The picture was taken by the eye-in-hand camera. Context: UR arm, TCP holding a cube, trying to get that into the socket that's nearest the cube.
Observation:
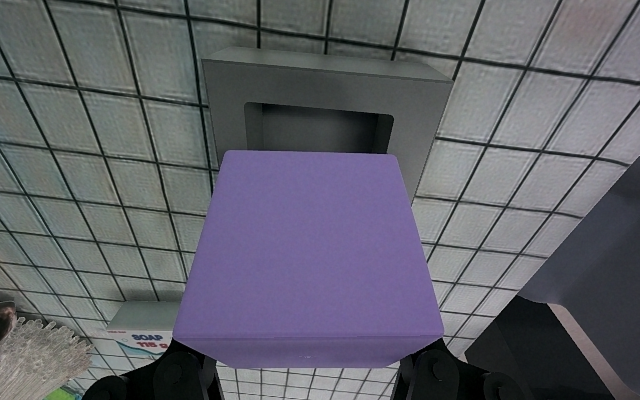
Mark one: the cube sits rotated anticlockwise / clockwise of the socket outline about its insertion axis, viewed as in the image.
anticlockwise
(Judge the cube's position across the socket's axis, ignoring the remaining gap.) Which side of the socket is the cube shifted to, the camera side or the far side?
The far side, 5.8 mm.
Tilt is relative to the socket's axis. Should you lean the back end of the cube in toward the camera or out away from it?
toward
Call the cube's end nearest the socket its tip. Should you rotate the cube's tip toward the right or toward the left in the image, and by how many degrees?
Toward the right, 4.4°
